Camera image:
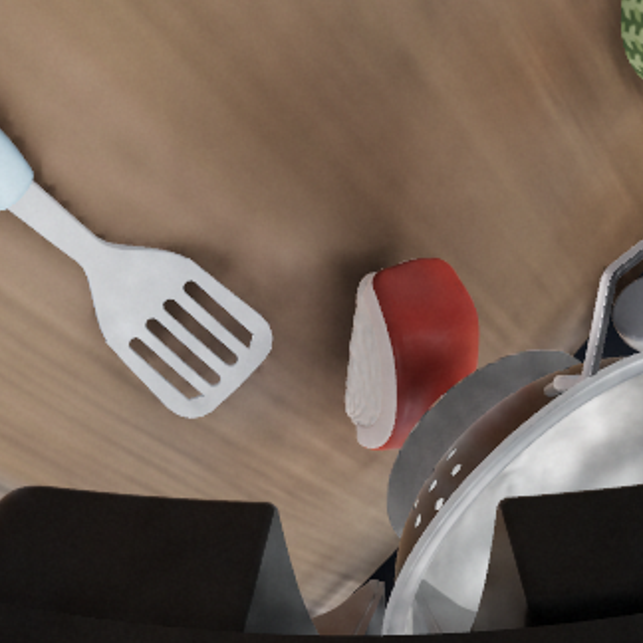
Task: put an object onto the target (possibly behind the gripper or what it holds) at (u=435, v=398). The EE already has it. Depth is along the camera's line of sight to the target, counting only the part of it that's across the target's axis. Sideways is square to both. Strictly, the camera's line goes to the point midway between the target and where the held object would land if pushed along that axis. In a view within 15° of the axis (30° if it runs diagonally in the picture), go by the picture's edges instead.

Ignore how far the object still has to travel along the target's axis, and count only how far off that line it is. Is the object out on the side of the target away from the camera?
No

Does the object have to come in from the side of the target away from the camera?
No

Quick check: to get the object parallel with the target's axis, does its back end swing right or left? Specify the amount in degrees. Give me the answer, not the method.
1 degree right

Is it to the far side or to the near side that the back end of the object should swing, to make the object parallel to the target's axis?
far side

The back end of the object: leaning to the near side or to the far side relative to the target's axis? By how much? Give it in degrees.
7 degrees to the near side

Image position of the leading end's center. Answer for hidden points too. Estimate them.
[498, 458]

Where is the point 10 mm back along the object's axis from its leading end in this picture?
[522, 481]

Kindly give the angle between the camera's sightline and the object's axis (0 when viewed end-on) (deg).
52

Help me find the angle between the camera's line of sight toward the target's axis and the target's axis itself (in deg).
52

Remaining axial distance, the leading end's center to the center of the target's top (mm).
29.0 mm

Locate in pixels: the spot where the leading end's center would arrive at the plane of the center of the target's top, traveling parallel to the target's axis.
[431, 393]

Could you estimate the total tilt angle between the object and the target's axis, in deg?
7
